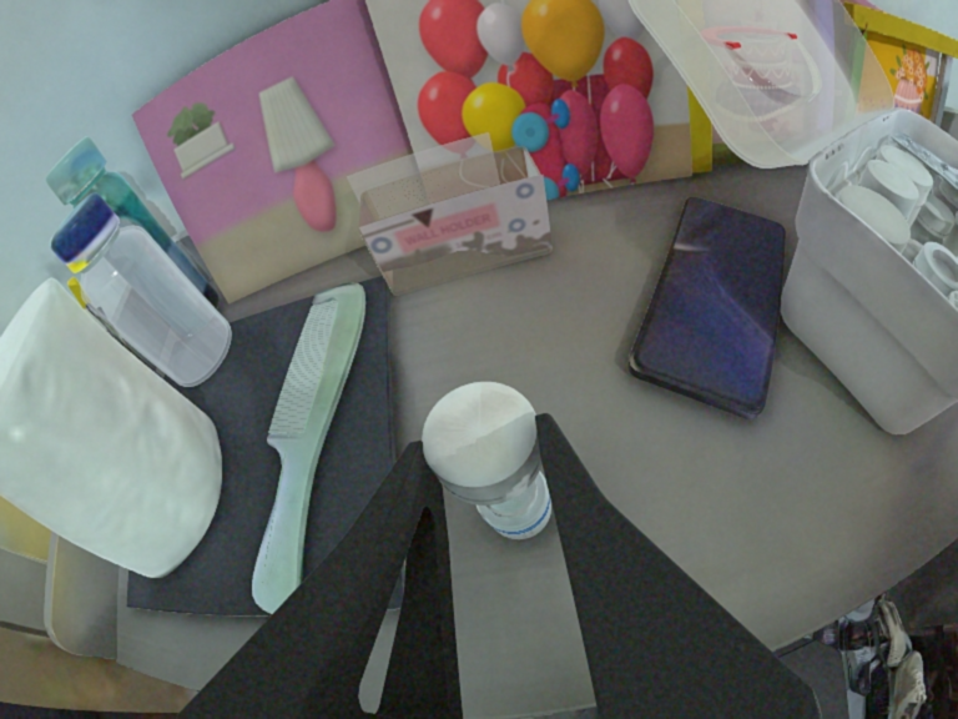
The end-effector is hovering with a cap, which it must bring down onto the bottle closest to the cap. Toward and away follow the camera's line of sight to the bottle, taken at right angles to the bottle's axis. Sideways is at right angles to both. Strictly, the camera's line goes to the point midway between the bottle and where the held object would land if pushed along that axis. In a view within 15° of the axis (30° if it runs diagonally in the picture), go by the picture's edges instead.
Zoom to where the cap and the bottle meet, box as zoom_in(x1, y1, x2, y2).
zoom_in(370, 330, 590, 550)
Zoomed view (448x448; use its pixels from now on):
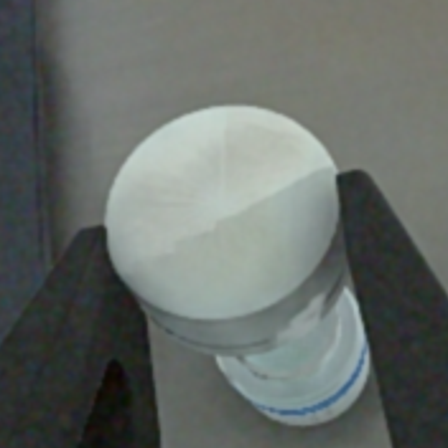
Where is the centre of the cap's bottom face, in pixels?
(240, 248)
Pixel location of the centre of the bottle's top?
(280, 321)
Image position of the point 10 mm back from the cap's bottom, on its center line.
(222, 213)
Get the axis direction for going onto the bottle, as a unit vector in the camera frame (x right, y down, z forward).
[0.21, 0.52, 0.83]
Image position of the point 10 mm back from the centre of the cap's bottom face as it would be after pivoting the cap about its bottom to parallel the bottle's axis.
(223, 218)
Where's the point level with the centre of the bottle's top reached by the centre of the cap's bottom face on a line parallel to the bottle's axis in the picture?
(297, 348)
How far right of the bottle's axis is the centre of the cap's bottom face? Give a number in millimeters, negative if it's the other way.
0.3
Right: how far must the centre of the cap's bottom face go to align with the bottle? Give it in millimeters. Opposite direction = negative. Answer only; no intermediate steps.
-0.3
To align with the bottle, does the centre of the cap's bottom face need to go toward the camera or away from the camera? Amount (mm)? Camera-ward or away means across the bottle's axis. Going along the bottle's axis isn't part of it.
away, 6.2 mm
